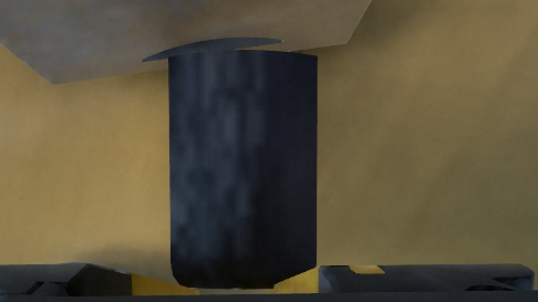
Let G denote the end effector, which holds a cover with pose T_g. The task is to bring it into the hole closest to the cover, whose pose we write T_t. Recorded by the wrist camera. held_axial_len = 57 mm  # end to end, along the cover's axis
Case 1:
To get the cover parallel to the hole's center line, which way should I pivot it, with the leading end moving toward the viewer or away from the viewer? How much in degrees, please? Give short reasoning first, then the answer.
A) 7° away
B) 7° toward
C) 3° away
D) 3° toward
If it were straight, the cover would be seen about 66° from end-on
It's seen about 73° from end-on
Its back end leans 73 - 66 = 7° away from the viewer, so its leading end points toward the viewer
=> A

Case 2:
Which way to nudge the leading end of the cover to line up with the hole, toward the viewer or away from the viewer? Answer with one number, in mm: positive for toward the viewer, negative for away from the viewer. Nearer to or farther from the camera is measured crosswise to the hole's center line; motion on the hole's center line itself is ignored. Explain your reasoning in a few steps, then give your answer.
Leading end at [243, 53], hole at [211, 46]
Gap along the axis ≈ 5.6 mm
Pushed straight in, it lands at [239, 31]
Its miss has a component of 9.9 px toward the viewer
Scale that way ≈ 1.93 px/mm
Offset = 9.9 / 1.93 = 5.1 mm
=> -5.1

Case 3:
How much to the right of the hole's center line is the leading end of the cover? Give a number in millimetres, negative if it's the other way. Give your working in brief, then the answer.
Leading end at [243, 53], hole at [211, 46]
Gap along the axis ≈ 5.6 mm
Pushed straight in, it lands at [239, 31]
Its miss has a component of 30.1 px to the right
Scale that way ≈ 4.05 px/mm
Offset = 30.1 / 4.05 = 7.4 mm
=> 7.4

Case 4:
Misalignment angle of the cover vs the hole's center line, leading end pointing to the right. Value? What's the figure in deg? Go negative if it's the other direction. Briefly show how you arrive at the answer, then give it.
Leading end at [243, 53]
50 mm back along its center line: [242, 260]
If it were straight, that would be at [273, 262]
The difference has a component of 30.2 px to the left
At about 4.23 px/mm, that's 30.2 / 4.23 = 7.1 mm
Its back end leans asin(7.1 / 50) = 8° that way, so its leading end points to the right
=> 8
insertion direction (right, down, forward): [-0.14, -0.99, 0.09]
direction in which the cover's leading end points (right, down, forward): [0.00, -1.00, -0.05]
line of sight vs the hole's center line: 64°
